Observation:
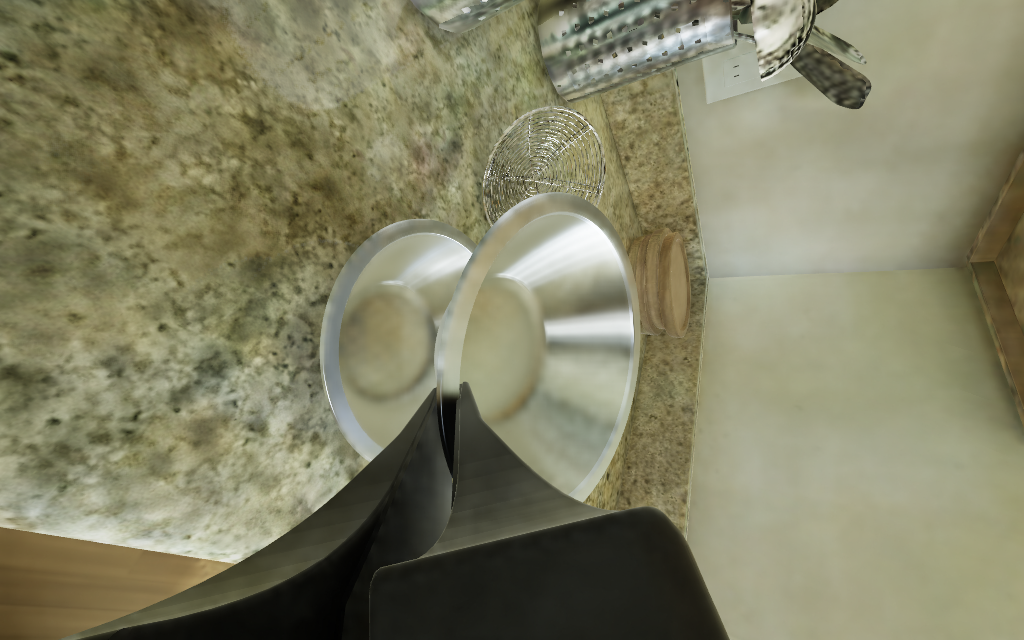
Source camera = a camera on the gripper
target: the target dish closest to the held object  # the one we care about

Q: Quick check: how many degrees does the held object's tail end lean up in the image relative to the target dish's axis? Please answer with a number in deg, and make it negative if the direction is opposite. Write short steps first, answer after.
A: Leading end at (492, 348)
30 mm back along its center line: (538, 356)
If it were straight, that would be at (543, 351)
The difference has a component of 5.5 px down in the image
At about 2.14 px/mm, that's 5.5 / 2.14 = 2.6 mm
Its tail end leans asin(2.6 / 30) = 5° that way, so its leading end points up in the image
=> -5
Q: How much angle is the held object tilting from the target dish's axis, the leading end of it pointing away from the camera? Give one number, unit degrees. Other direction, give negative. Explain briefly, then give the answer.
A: Leading end at (492, 348)
30 mm back along its center line: (538, 356)
If it were straight, that would be at (543, 351)
The difference has a component of 4.2 px toward the camera
At about 1.04 px/mm, that's 4.2 / 1.04 = 4.0 mm
Its tail end leans asin(4.0 / 30) = 8° that way, so its leading end points away from the camera
=> 8
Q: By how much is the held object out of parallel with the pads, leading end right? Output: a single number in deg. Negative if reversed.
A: -43
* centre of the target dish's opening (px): (442, 344)
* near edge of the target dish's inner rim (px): (339, 339)
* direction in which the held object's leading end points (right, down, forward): [-0.74, -0.07, 0.67]
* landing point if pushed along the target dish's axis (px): (441, 346)
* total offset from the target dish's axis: 1.2 mm
